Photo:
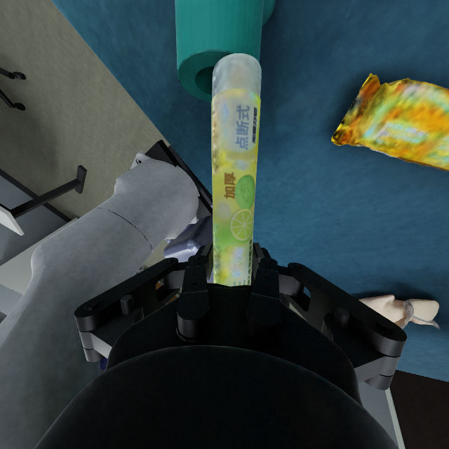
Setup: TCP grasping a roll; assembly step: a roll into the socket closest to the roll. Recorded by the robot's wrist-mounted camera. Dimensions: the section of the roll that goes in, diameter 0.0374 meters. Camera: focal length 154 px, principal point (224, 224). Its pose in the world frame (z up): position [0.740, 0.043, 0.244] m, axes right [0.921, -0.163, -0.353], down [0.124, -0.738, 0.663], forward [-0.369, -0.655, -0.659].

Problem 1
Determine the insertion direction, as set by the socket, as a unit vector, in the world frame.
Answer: [0.00, 0.87, -0.50]
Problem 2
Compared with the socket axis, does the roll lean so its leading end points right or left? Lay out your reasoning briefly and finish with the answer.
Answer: Leading end at (236, 71)
50 mm back along its center line: (235, 146)
If it were straight, that would be at (233, 146)
The difference has a component of 1.6 px right
At about 1.23 px/mm, that's 1.6 / 1.23 = 1.3 mm
Its rear end leans asin(1.3 / 50) = 1° that way, so its leading end points left
Answer: Left
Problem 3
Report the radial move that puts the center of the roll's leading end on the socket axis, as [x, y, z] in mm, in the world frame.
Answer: [-20.2, -5.3, -9.3]
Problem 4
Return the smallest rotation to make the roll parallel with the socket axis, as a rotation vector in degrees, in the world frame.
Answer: [-1, -1, -1]
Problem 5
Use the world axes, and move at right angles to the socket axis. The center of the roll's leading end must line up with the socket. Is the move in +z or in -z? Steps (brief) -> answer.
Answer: Move right ≈ -14.3 mm, along [0.92, -0.20, -0.34]
Move away from the camera ≈ 17.8 mm, along [-0.39, -0.46, -0.80]
z: -14.3 × -0.34 + 17.8 × -0.8 = -9.4 mm
Answer: -z
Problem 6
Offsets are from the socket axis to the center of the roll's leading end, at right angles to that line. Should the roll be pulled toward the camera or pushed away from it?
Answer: pushed
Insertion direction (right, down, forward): [0.03, -0.97, -0.24]
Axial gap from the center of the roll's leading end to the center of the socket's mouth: 1.7 mm
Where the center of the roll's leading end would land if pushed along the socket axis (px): (237, 68)
